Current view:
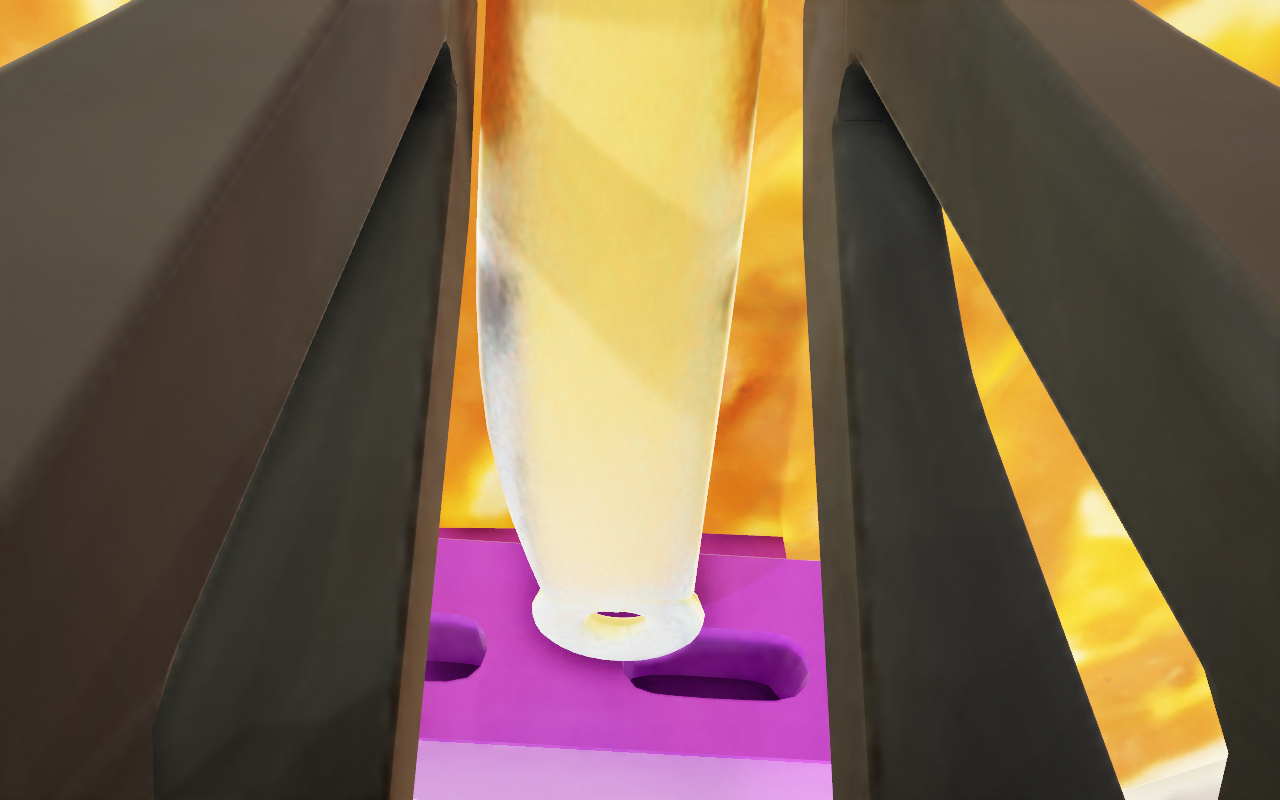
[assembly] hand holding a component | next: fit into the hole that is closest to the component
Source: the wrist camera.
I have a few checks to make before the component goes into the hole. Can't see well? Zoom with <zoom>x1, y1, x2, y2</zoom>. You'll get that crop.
<zoom>240, 190, 850, 800</zoom>
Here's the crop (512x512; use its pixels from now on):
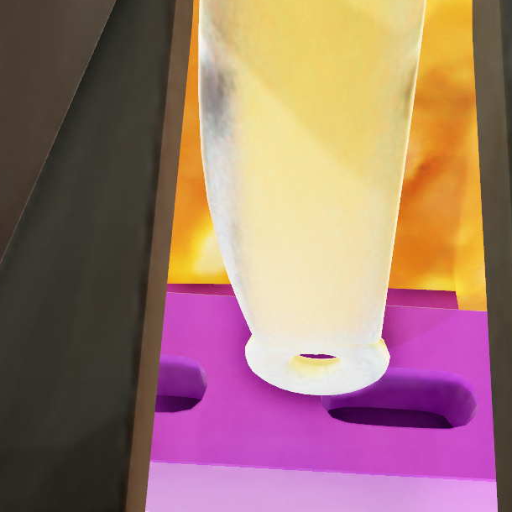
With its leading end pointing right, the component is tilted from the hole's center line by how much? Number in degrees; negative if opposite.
2
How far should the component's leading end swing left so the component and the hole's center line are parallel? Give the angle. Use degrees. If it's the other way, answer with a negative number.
2
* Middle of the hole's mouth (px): [399, 396]
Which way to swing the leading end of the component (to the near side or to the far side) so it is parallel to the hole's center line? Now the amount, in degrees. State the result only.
Far side, 8°
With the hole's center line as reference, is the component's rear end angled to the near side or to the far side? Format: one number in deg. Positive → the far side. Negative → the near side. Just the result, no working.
8
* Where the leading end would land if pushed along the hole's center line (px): [316, 393]
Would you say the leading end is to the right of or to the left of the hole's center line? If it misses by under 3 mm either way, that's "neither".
Left
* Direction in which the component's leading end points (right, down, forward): [-0.02, 0.63, 0.77]
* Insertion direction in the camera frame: [-0.04, 0.51, 0.86]
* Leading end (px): [316, 387]
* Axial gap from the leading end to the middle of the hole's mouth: 3.2 mm
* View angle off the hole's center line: 18°
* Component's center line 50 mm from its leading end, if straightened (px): [325, 252]
